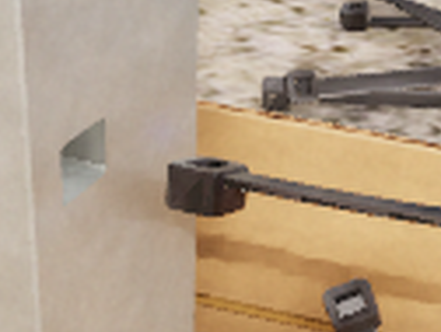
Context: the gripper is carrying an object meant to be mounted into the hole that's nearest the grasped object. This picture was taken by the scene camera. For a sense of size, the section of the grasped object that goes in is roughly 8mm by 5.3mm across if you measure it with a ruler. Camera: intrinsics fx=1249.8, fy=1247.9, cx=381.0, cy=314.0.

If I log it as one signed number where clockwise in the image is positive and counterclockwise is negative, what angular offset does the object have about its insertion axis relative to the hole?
14°
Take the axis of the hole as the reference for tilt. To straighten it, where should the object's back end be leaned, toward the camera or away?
It should be leaned away from the camera.
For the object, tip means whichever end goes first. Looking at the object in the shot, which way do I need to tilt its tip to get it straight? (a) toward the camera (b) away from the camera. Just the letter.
a
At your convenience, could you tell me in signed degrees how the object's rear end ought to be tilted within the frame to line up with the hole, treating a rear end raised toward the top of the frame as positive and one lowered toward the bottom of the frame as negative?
-5°
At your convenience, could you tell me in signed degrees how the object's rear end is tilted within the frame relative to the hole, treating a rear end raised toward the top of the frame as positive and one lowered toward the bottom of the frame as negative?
+5°
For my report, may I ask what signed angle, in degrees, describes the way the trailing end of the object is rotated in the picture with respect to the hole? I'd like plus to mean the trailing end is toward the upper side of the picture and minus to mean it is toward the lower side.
+5°
